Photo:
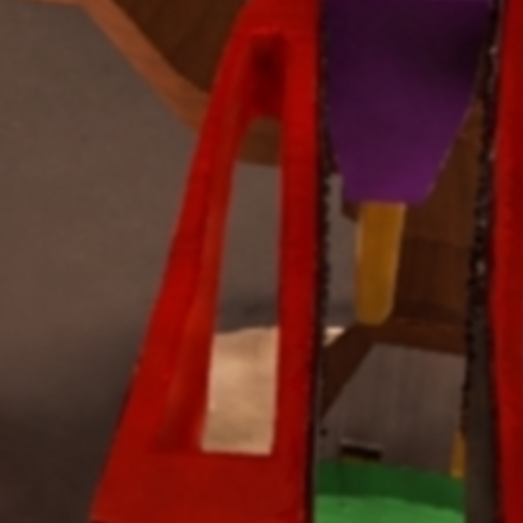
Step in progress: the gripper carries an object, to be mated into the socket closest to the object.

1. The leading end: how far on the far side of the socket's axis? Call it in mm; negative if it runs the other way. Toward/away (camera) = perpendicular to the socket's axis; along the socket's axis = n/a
8.0
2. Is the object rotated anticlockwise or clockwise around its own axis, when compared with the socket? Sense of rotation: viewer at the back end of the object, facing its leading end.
anticlockwise
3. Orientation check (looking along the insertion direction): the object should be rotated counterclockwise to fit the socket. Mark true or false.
False
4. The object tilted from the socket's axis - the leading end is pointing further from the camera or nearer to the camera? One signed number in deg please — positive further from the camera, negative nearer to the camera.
4
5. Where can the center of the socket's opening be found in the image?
(359, 464)
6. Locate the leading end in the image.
(371, 309)
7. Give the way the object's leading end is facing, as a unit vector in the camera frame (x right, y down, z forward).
[0.00, 0.58, 0.81]
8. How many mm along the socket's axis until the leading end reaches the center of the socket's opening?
30.9 mm
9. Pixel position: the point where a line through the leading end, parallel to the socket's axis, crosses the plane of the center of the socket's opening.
(363, 413)
